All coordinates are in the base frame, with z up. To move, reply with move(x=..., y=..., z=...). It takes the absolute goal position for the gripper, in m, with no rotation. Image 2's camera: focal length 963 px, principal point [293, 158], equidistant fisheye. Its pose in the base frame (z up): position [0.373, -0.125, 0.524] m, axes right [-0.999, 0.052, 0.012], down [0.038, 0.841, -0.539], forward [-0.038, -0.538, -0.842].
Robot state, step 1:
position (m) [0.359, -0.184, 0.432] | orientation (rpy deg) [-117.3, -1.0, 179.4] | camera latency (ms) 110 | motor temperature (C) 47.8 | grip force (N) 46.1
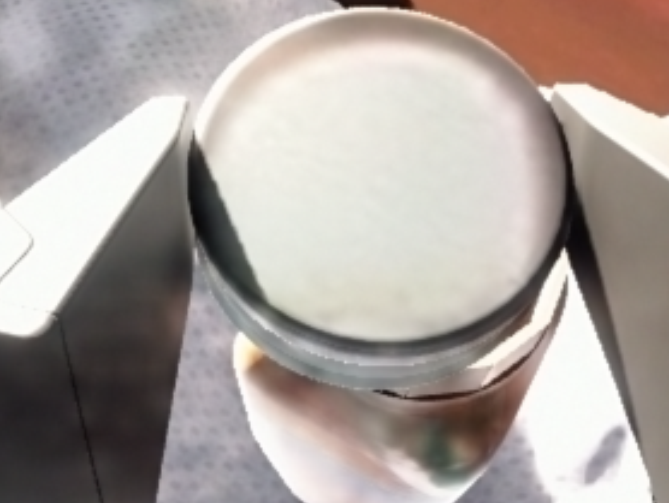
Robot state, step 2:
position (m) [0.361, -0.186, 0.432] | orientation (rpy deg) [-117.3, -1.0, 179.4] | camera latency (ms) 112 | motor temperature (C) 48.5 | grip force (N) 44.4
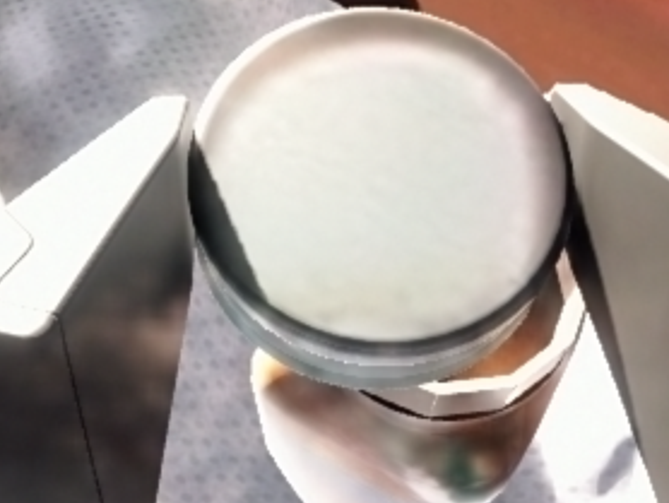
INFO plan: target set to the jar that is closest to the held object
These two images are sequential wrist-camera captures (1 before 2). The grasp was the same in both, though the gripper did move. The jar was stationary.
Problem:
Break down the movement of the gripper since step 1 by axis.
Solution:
[0.002, -0.002, 0.000]

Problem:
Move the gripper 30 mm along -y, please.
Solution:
move(x=0.361, y=-0.216, z=0.432)
